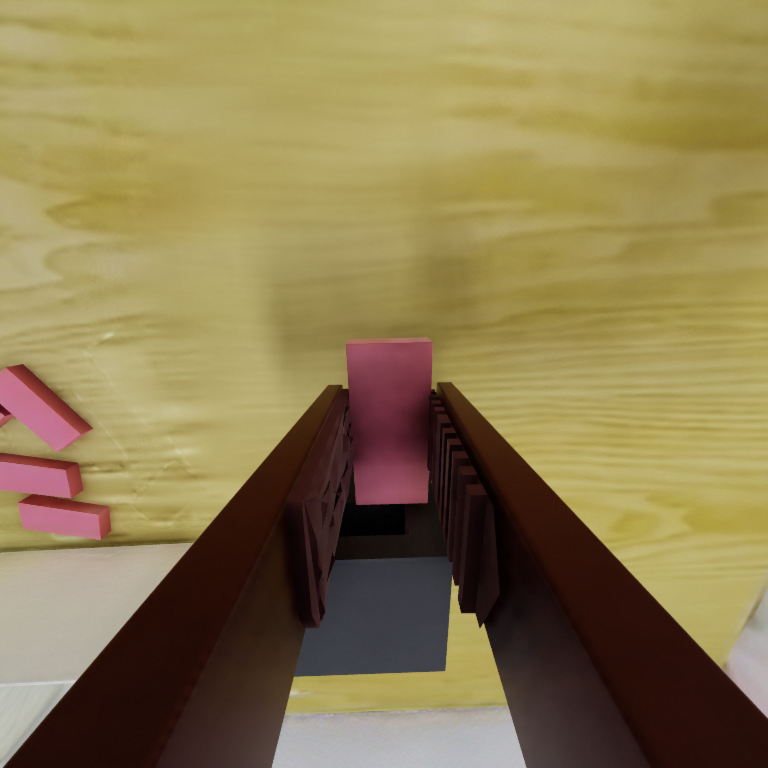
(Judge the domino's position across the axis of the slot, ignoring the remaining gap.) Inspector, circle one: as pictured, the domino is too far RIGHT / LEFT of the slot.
Right

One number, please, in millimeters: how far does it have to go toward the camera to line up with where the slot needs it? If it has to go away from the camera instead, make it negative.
+5.8 mm

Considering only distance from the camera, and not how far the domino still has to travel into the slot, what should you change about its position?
Move it closer to the camera

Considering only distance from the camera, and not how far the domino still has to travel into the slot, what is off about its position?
It is too far from the camera
